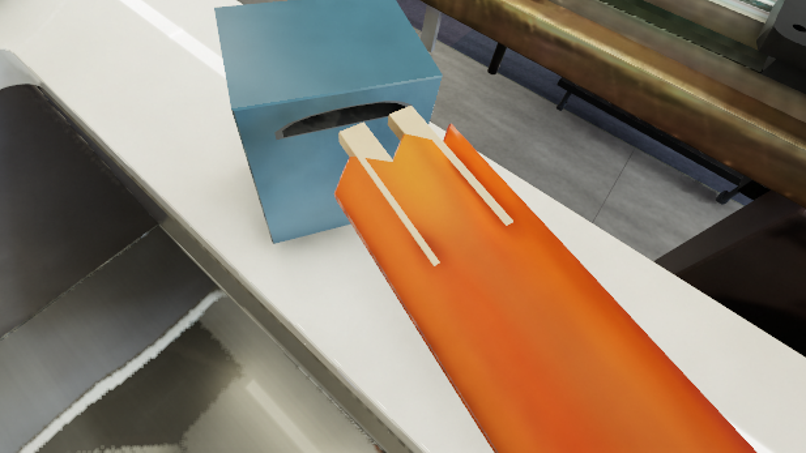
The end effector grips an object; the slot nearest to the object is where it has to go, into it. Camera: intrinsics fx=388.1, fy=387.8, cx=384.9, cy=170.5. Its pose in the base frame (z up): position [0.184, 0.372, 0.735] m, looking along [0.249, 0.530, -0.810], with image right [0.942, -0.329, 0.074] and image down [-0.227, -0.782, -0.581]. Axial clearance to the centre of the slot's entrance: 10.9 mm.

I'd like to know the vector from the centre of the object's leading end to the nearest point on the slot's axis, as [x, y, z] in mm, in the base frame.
[-2.4, 0.0, -8.7]

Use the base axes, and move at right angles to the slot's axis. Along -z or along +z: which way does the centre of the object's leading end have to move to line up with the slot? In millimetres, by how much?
8.7 mm -z

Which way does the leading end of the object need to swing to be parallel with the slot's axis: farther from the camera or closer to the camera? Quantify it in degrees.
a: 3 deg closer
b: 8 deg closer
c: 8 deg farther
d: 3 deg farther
d

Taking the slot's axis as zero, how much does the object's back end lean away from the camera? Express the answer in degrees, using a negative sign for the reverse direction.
3

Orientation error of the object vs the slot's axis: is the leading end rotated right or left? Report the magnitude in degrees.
12 deg left

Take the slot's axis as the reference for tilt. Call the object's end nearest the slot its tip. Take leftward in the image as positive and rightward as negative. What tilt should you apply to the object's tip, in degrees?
-12°

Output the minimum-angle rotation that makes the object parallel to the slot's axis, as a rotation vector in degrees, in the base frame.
[0, 0, -12]

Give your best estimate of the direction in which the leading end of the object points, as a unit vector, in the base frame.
[-0.22, 0.98, -0.01]

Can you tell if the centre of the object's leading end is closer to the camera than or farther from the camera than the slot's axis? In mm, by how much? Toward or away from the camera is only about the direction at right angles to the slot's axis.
7.7 mm closer
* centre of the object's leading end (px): (375, 123)
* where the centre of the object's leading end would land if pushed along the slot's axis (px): (357, 83)
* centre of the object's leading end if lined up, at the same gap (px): (361, 155)
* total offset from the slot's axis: 9.0 mm
